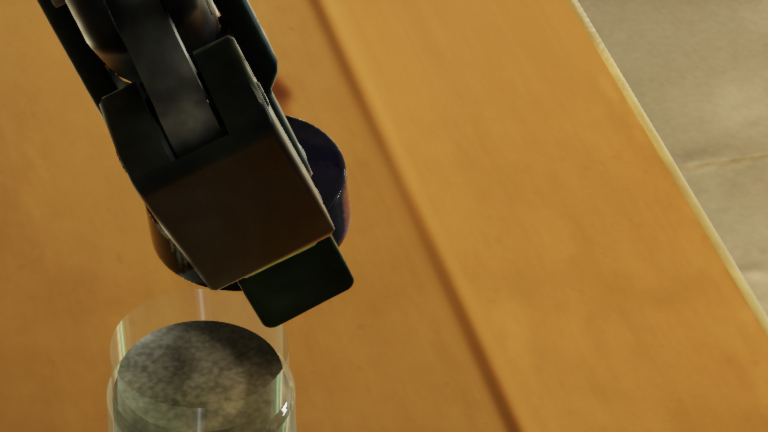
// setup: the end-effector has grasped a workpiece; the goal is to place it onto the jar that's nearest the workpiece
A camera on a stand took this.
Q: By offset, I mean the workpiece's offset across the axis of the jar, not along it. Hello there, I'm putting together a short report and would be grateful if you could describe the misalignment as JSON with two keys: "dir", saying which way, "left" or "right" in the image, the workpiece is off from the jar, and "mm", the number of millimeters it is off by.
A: {"dir": "right", "mm": 12.0}

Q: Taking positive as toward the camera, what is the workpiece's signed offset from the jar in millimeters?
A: -19.5 mm

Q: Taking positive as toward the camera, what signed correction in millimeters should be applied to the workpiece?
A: +19.5 mm

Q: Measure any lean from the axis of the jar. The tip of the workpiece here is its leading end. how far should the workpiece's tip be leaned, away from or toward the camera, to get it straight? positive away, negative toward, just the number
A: -4°

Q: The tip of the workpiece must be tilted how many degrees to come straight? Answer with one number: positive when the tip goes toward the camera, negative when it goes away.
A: +4°

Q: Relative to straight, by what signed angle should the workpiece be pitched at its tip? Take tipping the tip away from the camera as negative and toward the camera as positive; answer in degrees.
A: +4°

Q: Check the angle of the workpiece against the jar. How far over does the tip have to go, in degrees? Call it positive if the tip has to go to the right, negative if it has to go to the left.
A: -6°

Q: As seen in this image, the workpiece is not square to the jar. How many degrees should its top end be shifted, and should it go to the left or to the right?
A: 6 degrees, to the right

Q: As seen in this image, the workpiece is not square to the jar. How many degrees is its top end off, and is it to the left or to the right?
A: 6 degrees, to the left
